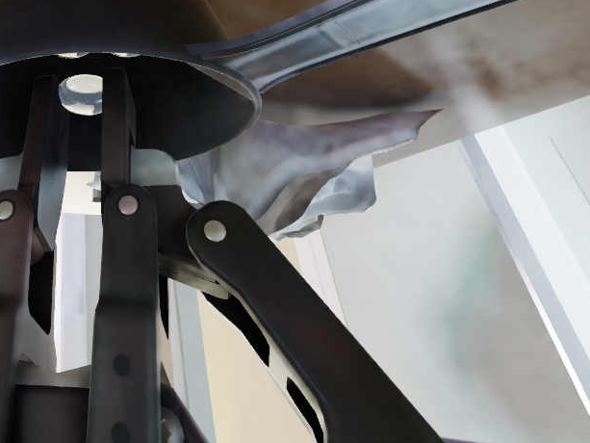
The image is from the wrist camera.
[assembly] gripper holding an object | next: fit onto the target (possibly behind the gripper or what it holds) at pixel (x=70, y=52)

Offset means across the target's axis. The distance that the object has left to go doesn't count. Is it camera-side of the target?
Yes.
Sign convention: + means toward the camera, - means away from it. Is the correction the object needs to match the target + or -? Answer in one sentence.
The correction is -.
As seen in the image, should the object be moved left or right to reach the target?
Left
